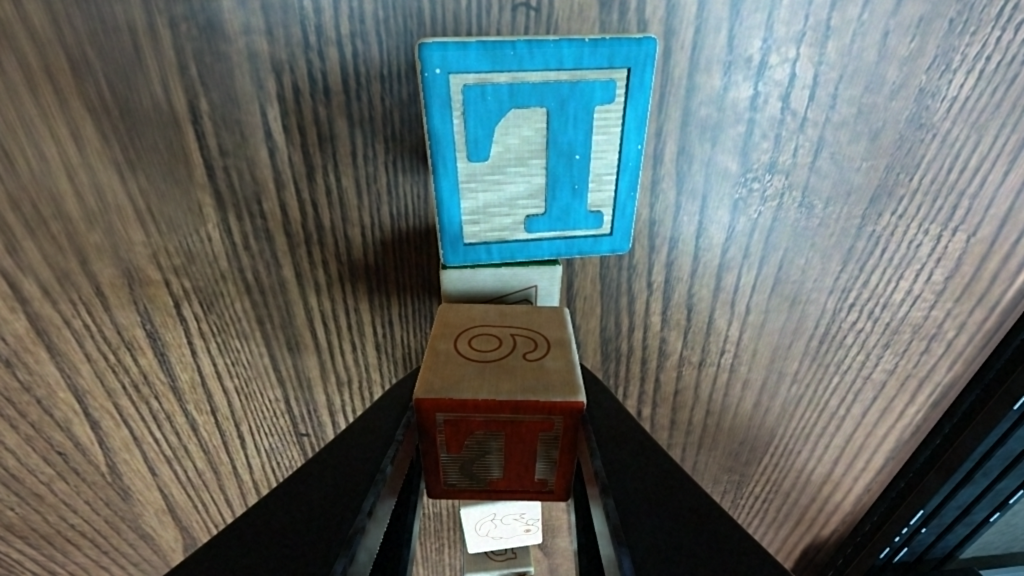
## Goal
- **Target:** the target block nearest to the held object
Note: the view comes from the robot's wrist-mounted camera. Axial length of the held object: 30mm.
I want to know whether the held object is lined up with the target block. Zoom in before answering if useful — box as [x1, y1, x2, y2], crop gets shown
[400, 170, 680, 450]
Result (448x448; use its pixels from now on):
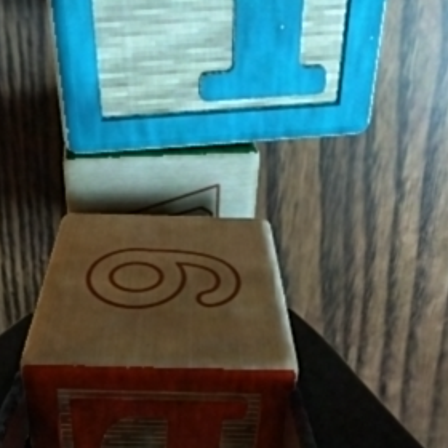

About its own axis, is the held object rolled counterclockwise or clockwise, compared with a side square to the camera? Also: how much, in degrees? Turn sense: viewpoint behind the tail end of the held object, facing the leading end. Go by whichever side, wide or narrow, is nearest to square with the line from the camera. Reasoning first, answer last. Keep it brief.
Across its leading end, its midline runs from [68, 290] to [261, 294]
Square to the camera, that would run from [68, 288] to [260, 295]
So it's rolled about 1° counterclockwise
So: counterclockwise, 1°

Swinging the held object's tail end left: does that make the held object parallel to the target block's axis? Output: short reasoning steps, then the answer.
Leading end at [164, 292]
20 mm back along its center line: [160, 393]
If it were straight, that would be at [178, 391]
The difference has a component of 18.1 px left
At about 7.77 px/mm, that's 18.1 / 7.77 = 2.3 mm
Its tail end leans asin(2.3 / 20) = 7° that way, so its leading end points right
So: no

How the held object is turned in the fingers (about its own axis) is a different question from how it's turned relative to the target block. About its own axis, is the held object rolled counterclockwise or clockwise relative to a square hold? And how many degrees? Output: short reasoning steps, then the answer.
Across its leading end, its midline runs from [68, 290] to [261, 294]
Square in the fingers, that would run from [68, 289] to [261, 294]
So it's rolled about 0°
So: 0°

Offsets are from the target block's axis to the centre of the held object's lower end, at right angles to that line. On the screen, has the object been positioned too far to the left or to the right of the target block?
It has been positioned too far to the left.

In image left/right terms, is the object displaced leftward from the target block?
Yes

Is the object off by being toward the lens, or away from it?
Away from the lens, 5.4 mm.

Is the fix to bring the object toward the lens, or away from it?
Toward the lens, 5.4 mm.
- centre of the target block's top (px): [163, 237]
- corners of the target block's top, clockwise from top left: [61, 158], [262, 150], [248, 304], [75, 314]
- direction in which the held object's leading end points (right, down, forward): [0.01, -0.51, 0.86]
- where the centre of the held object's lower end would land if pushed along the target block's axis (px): [161, 265]
